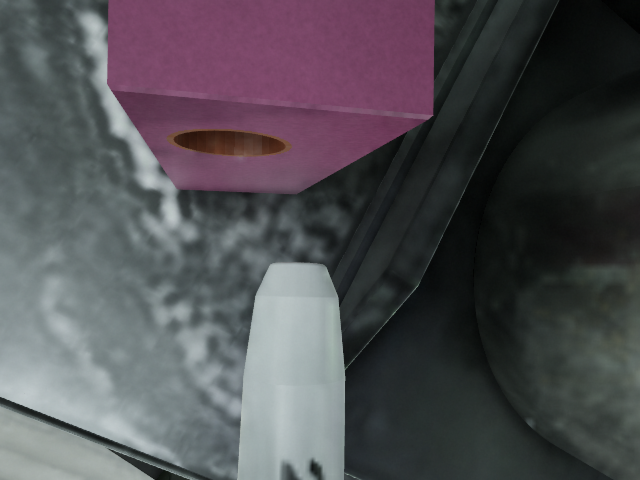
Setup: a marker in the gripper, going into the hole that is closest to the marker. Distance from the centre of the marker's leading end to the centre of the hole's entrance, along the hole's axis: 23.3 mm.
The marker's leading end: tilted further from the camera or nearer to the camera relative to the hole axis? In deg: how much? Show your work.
Leading end at (297, 263)
30 mm back along its center line: (294, 427)
If it were straight, that would be at (295, 420)
The difference has a component of 7.4 px nearer to the camera
At about 2.29 px/mm, that's 7.4 / 2.29 = 3.2 mm
Its back end leans asin(3.2 / 30) = 6° that way, so its leading end points further from the camera
Final answer: Further, 6 deg

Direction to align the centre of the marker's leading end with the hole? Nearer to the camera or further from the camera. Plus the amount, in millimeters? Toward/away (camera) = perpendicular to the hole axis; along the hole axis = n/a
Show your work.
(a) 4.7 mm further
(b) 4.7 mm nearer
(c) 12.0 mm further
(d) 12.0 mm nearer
Leading end at (297, 263), hole at (231, 144)
Gap along the axis ≈ 23.3 mm
Pushed straight in, it lands at (299, 142)
Its miss has a component of 5.6 px nearer to the camera
Scale that way ≈ 1.18 px/mm
Offset = 5.6 / 1.18 = 4.7 mm
Final answer: a
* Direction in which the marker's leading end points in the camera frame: [0.01, -0.99, 0.12]
